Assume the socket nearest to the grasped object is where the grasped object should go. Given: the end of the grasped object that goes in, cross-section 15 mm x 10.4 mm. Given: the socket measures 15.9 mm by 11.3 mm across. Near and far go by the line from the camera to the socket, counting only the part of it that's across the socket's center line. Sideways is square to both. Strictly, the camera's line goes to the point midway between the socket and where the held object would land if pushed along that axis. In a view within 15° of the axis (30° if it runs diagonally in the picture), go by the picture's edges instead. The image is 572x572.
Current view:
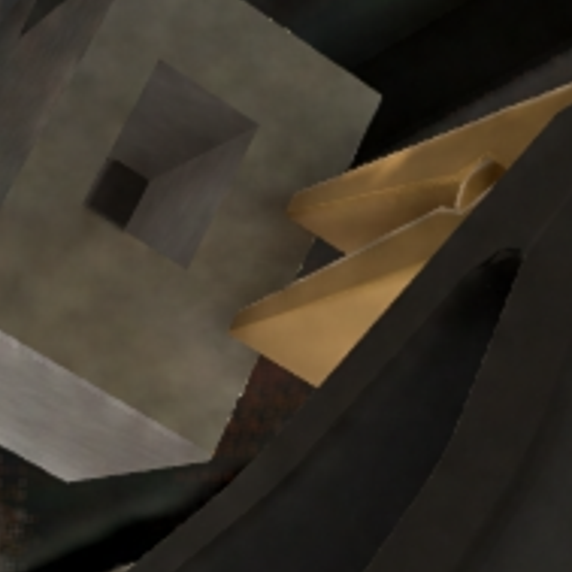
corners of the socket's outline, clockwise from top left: (159, 58), (259, 124), (186, 270), (81, 204)
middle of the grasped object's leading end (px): (307, 290)
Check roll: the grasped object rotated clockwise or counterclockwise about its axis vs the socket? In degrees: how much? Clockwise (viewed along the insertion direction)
0°
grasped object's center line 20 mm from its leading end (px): (414, 256)
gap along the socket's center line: 0 mm
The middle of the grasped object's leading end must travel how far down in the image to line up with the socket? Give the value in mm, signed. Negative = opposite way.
-15
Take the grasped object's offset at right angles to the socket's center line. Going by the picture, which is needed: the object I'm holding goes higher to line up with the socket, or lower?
higher
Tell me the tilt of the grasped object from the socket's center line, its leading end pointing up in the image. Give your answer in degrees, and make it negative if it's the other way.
0
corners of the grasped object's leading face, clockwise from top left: (294, 193), (382, 250), (320, 389), (227, 333)
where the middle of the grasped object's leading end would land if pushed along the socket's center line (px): (304, 291)
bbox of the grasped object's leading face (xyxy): [227, 193, 382, 389]
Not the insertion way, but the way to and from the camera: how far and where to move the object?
8 mm closer to the camera
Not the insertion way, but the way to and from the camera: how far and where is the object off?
8 mm too far from the camera
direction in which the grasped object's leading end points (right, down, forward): [-0.45, 0.15, 0.88]
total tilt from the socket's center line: 0°
